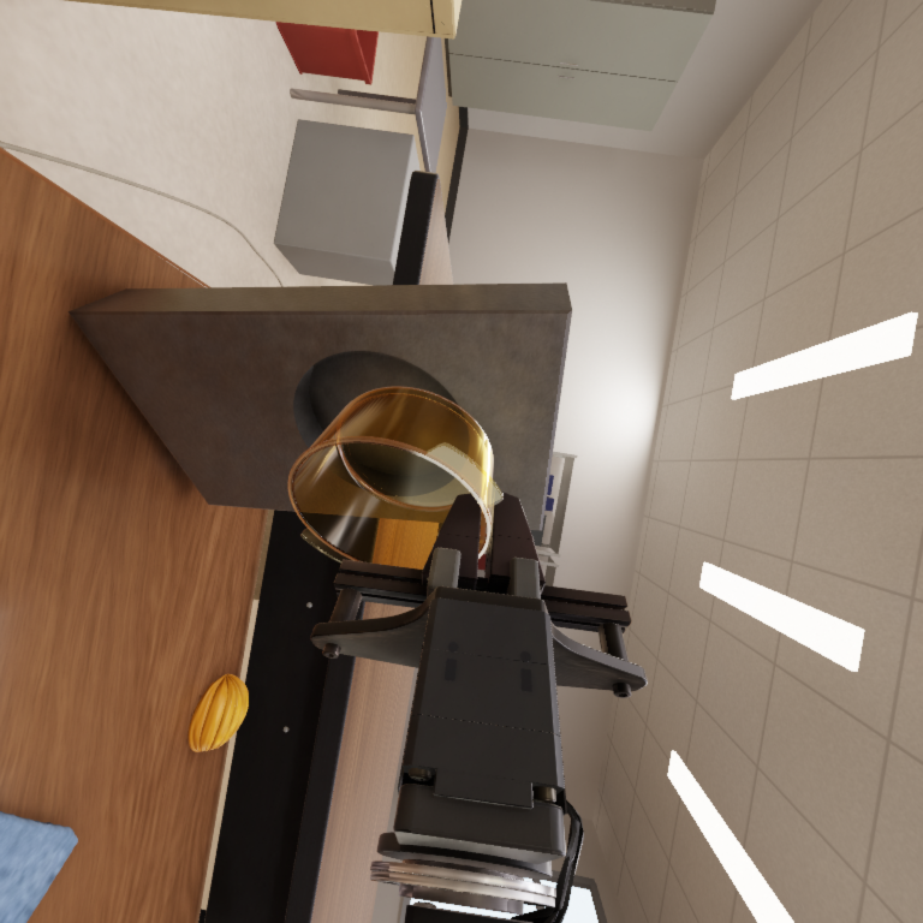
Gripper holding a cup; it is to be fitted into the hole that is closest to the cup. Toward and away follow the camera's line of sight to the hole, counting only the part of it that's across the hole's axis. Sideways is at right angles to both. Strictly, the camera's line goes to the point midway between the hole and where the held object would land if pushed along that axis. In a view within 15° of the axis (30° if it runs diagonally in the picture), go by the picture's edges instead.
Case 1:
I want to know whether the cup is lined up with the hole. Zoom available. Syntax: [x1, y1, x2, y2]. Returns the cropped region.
[210, 230, 640, 660]
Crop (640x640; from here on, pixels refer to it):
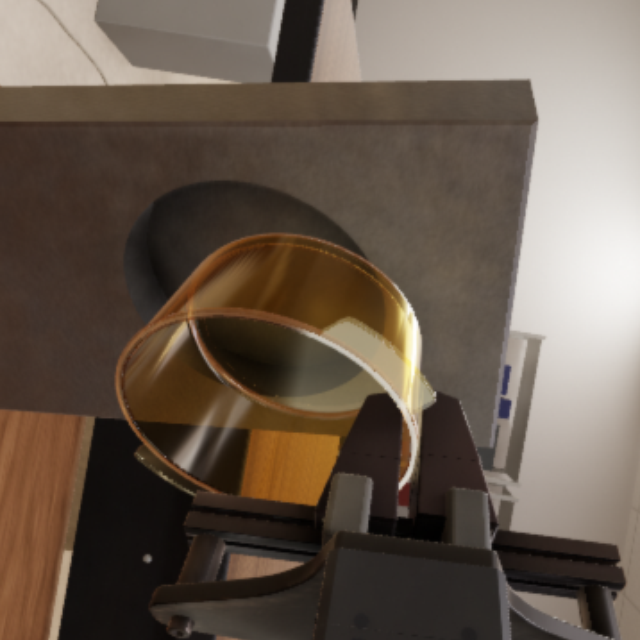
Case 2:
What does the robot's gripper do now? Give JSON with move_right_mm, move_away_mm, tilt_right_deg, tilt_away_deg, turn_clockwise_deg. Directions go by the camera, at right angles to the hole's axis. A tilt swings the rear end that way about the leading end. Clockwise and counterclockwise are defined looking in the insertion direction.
{"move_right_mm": -18.5, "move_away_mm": -0.4, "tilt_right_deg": 1, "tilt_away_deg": -1, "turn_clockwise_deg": 0}
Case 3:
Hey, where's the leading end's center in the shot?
[303, 336]
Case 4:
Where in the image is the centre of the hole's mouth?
[254, 305]
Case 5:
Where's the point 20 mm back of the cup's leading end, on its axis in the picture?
[286, 379]
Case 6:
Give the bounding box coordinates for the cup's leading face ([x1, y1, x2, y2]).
[188, 232, 421, 415]
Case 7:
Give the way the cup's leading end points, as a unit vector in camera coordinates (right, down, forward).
[0.17, -0.66, 0.73]
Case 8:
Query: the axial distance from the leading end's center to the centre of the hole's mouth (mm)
4
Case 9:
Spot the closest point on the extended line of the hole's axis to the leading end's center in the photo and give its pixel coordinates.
[250, 312]
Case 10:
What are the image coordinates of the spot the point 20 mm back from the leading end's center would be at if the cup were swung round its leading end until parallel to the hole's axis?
[287, 378]
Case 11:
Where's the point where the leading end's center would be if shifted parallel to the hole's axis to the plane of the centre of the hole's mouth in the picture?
[306, 328]
